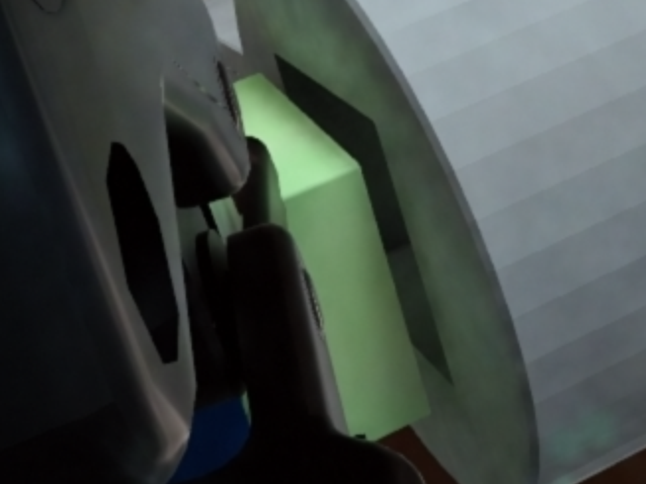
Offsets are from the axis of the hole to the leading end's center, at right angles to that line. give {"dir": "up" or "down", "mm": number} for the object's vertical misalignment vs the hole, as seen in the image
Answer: {"dir": "down", "mm": 1.8}
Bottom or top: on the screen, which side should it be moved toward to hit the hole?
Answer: top
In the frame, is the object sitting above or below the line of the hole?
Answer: Below
